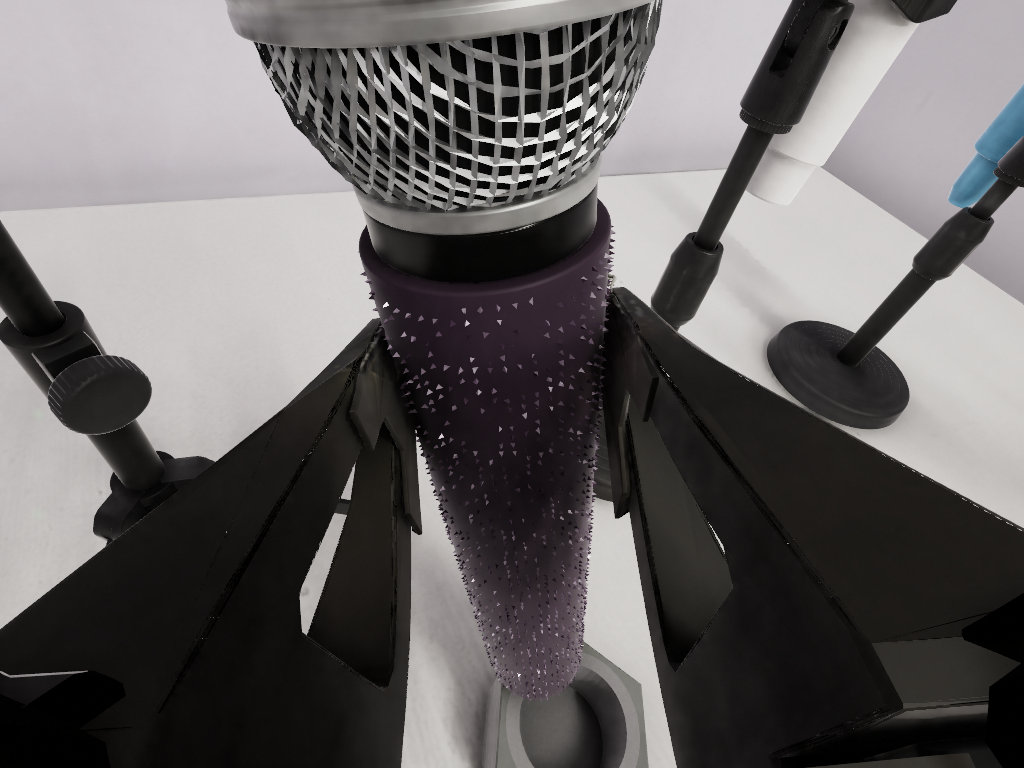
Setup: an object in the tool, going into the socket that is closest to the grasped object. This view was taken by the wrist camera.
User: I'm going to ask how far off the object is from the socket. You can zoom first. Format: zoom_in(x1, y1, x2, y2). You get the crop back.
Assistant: zoom_in(360, 288, 840, 768)
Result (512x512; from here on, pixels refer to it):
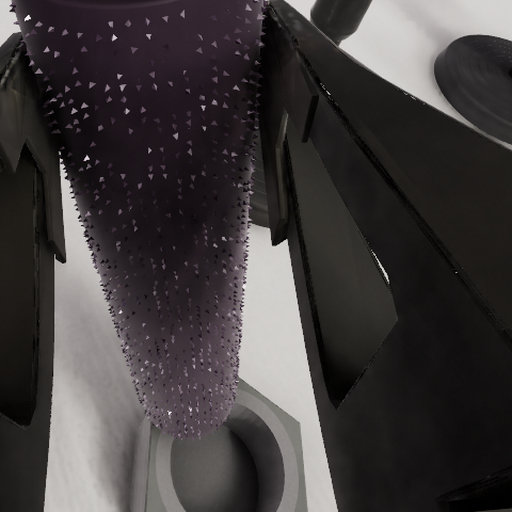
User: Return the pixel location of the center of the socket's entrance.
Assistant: (227, 464)
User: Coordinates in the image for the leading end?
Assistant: (187, 387)
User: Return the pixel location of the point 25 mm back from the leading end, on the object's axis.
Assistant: (184, 359)
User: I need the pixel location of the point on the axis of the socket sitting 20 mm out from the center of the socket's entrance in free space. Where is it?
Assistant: (242, 453)
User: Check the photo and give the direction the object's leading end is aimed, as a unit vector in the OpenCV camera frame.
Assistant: [0.08, 0.72, 0.69]
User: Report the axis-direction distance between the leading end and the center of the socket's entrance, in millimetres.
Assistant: 8.0
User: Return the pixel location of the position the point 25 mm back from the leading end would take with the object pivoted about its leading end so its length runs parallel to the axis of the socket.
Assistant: (202, 365)
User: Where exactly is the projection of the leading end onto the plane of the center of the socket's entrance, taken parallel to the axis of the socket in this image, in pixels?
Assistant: (183, 393)
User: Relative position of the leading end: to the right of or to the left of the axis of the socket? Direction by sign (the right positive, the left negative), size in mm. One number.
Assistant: -15.6
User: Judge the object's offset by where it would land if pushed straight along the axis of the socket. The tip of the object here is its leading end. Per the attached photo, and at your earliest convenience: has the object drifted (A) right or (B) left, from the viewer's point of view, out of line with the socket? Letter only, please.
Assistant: B
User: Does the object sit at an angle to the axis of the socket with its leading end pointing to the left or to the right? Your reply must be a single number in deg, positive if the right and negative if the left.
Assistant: 14
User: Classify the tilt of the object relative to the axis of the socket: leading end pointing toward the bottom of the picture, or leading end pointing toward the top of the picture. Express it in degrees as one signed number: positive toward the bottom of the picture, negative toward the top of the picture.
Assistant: 5
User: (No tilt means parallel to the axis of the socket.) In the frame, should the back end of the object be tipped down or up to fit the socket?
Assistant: down
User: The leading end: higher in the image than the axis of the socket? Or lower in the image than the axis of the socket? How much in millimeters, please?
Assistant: 22.8 mm higher
